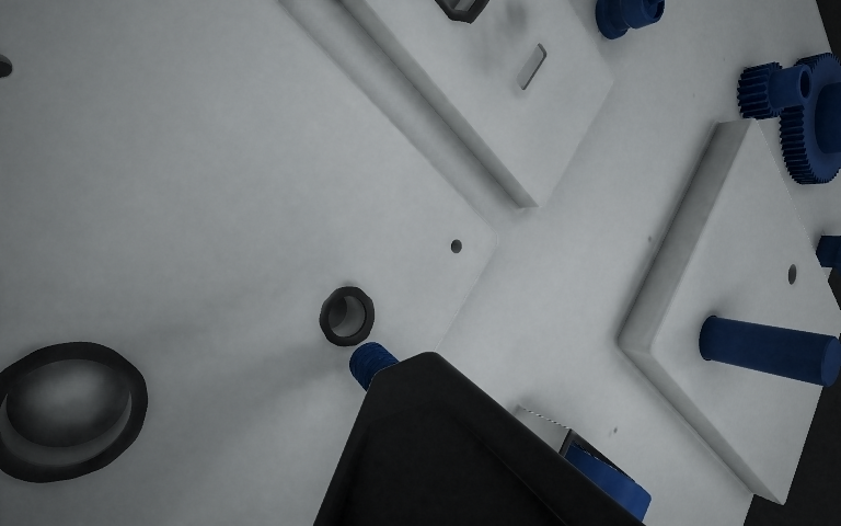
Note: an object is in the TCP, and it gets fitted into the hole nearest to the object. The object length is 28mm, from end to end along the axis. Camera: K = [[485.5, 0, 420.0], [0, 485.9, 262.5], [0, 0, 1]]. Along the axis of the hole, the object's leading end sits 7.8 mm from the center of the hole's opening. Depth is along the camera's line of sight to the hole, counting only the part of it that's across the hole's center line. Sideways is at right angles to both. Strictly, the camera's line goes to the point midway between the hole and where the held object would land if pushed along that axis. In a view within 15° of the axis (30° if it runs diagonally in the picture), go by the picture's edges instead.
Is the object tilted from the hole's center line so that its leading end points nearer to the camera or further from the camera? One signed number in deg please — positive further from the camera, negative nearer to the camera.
2
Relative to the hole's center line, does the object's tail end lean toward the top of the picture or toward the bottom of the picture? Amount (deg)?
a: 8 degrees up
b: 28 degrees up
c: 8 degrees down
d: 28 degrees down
c
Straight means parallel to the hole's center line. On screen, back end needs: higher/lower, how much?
Higher, 8°
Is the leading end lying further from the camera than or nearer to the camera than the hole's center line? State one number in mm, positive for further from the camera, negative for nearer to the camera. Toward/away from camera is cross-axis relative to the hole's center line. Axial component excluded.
4.0
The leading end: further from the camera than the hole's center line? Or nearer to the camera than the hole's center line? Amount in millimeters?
4.0 mm further
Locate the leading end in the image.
(367, 360)
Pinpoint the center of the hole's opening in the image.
(348, 317)
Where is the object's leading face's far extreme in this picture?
(384, 367)
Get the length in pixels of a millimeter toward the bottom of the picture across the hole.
4.8
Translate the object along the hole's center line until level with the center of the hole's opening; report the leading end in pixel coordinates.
(350, 352)
